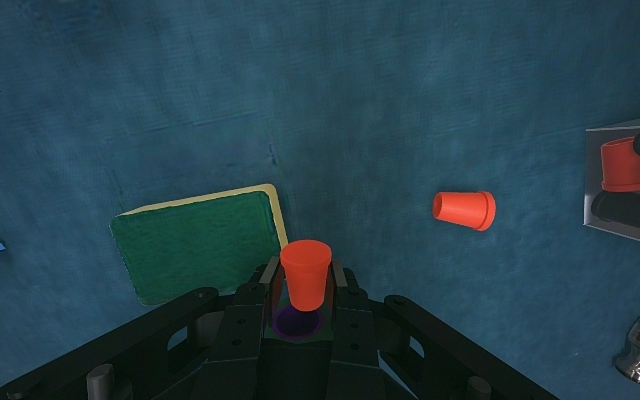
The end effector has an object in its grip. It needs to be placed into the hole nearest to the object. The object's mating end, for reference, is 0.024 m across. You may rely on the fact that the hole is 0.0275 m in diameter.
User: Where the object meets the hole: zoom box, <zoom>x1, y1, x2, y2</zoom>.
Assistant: <zoom>250, 240, 380, 370</zoom>
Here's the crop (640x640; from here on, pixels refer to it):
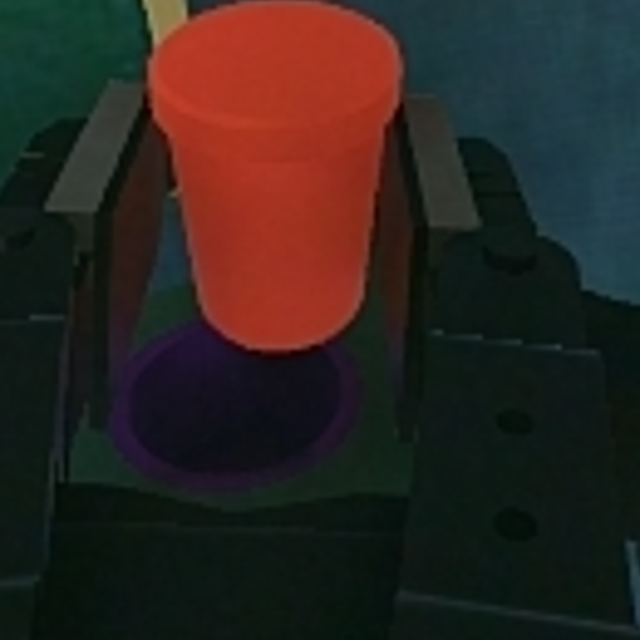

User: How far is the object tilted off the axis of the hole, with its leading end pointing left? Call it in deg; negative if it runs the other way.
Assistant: 1

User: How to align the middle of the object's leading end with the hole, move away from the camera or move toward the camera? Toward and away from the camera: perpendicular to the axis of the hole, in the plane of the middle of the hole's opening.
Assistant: away

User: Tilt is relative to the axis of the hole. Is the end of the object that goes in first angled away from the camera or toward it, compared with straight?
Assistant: away

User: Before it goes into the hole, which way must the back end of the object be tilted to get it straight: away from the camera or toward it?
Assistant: The back end must be tilted 5° away from the camera.

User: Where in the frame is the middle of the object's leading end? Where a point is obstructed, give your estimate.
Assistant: (281,294)

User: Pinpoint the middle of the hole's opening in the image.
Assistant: (235,392)

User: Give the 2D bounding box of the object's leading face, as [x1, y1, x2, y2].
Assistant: [198, 241, 363, 355]

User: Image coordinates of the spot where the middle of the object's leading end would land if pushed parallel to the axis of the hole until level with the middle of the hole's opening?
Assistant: (286,399)
